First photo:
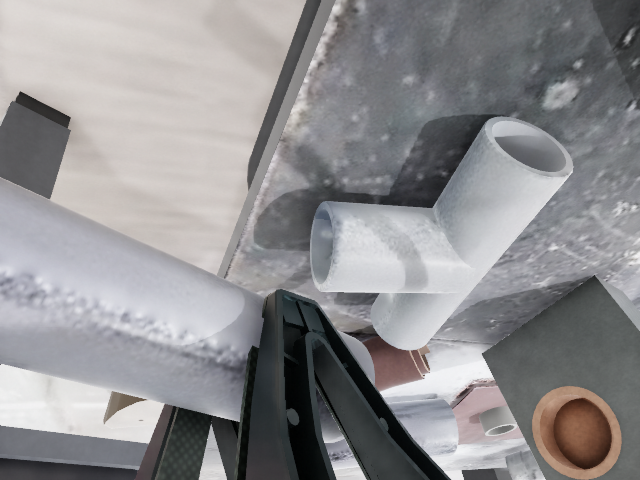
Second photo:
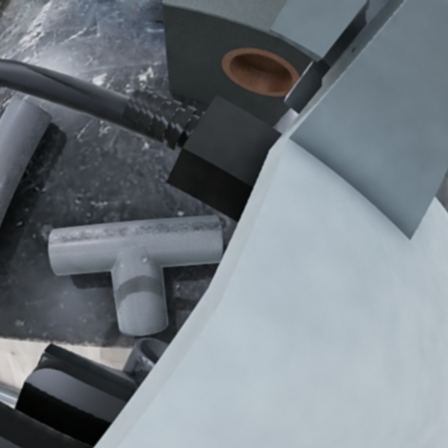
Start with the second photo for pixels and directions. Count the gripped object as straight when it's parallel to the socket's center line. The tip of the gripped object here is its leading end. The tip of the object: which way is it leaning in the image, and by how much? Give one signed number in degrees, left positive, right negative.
-7.7°
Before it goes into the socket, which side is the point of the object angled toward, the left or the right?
It's angled toward the right.
